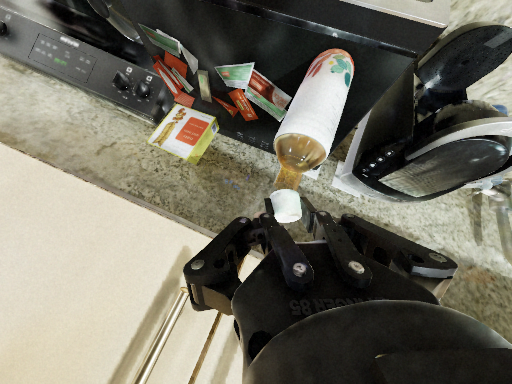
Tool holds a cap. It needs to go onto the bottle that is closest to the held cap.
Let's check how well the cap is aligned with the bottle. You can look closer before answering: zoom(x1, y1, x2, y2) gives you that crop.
zoom(230, 130, 330, 230)
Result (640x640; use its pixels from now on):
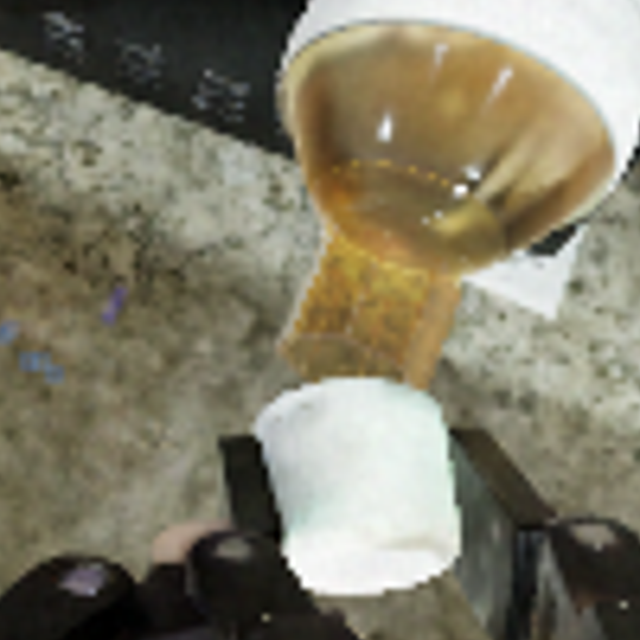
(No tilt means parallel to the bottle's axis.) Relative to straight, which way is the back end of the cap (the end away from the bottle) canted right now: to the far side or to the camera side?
Camera side
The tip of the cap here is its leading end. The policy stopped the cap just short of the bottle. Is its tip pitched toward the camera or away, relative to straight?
Its tip is pitched away from the camera.
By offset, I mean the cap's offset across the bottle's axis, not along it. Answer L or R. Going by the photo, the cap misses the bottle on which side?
R
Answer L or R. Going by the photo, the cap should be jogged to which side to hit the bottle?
L
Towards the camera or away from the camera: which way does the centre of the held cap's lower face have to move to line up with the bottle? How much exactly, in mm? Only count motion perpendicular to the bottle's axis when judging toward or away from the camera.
Hard to tell from this view: probably between 6.0 mm towards and 6.0 mm away. A closer look or another angle would help.
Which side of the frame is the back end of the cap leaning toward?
Right
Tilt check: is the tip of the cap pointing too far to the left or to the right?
left
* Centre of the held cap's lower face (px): (346, 426)
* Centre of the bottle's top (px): (347, 372)
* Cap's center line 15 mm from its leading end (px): (352, 506)
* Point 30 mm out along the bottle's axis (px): (285, 530)
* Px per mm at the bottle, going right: 5.9
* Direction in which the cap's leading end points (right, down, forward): [0.02, -0.85, 0.52]
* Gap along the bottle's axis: 8.7 mm
